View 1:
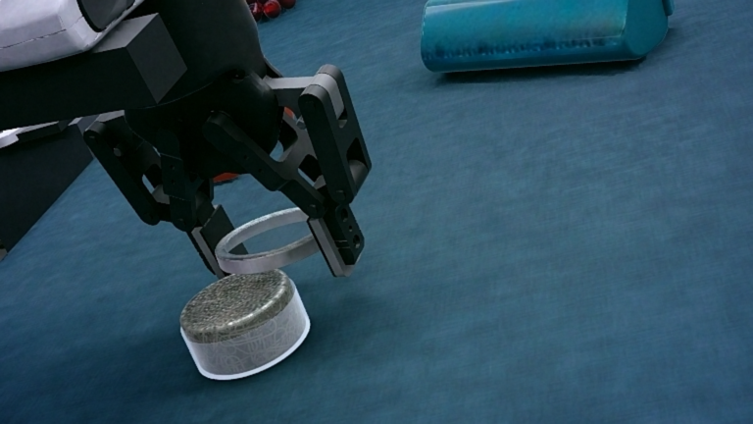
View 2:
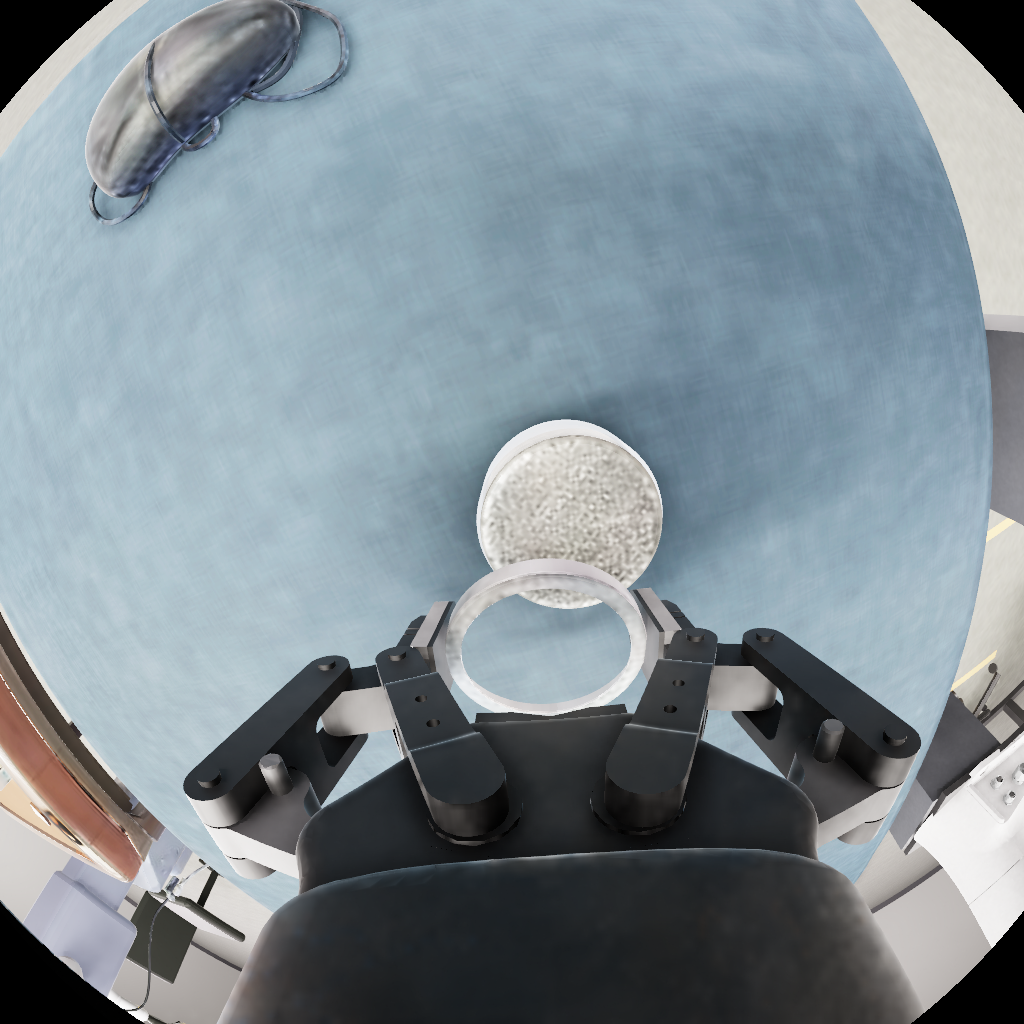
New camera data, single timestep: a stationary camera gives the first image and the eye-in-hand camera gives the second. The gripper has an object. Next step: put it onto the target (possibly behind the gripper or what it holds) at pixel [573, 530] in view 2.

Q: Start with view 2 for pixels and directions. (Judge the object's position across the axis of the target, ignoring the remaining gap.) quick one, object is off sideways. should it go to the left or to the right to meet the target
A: to the right

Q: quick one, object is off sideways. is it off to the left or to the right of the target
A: to the left

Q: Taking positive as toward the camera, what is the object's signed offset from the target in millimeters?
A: -33.6 mm

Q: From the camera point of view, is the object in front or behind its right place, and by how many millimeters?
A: Behind, 33.6 mm

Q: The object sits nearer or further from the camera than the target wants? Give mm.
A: Further, 33.6 mm.

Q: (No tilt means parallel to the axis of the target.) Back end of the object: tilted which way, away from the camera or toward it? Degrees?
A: Away from the camera, 5°

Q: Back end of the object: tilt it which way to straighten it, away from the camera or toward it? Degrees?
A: Toward the camera, 5°

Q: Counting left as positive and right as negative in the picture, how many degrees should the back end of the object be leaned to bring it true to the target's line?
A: -2°

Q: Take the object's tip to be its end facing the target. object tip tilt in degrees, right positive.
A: 2

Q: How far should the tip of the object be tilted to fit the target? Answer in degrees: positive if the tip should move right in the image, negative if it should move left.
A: -2°
